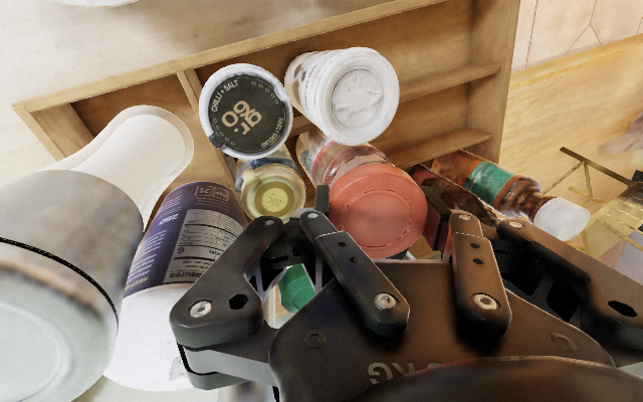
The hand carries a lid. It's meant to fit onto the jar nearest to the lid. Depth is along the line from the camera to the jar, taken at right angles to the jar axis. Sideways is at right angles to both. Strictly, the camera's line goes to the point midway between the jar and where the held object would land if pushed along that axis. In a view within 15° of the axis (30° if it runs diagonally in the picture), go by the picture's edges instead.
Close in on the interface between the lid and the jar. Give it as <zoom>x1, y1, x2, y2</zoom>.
<zoom>290, 120, 460, 290</zoom>
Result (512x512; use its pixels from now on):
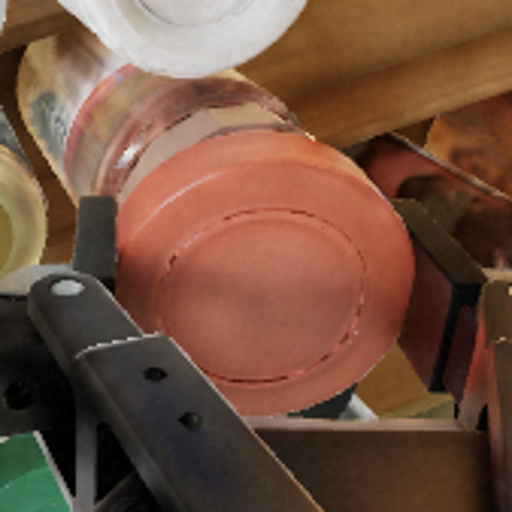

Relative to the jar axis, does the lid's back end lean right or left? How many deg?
Left, 11 deg

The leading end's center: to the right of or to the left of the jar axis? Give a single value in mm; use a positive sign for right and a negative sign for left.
-3.3

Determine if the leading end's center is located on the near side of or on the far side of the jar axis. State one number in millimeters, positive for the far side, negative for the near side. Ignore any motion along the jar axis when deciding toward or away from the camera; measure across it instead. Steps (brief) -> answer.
Leading end at [246, 262], jar at [239, 230]
Gap along the axis ≈ 14.2 mm
Pushed straight on, it lands at [217, 230]
Its miss has a component of 14.9 px to the near side
Scale that way ≈ 3.77 px/mm
Offset = 14.9 / 3.77 = 4.0 mm
Answer: -4.0

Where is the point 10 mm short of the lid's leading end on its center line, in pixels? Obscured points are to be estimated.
[256, 289]

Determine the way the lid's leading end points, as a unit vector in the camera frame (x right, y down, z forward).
[0.00, -0.48, 0.88]
